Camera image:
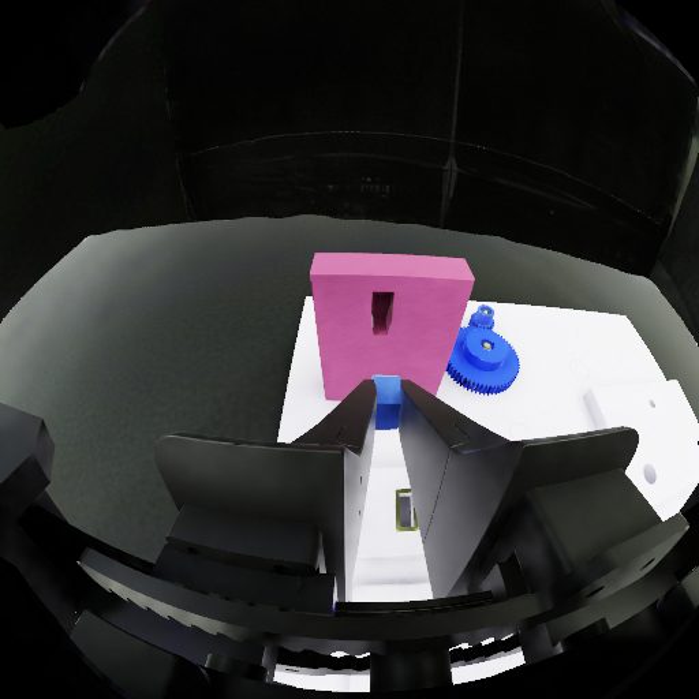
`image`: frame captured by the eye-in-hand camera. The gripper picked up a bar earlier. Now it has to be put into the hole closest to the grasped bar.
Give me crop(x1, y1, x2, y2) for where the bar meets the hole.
crop(240, 240, 470, 470)
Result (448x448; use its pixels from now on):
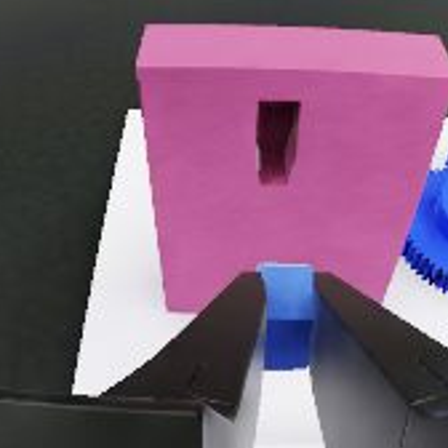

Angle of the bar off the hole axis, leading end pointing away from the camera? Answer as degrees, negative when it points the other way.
-16

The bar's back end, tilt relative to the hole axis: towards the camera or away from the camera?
away

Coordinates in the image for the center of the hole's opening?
(276, 145)

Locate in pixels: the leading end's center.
(281, 261)

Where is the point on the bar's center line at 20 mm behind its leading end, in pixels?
(283, 359)

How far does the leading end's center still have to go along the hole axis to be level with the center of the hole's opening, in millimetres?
35.1 mm

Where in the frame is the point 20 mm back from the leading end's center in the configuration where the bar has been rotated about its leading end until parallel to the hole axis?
(284, 349)

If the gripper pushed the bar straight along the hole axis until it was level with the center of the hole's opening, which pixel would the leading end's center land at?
(275, 146)
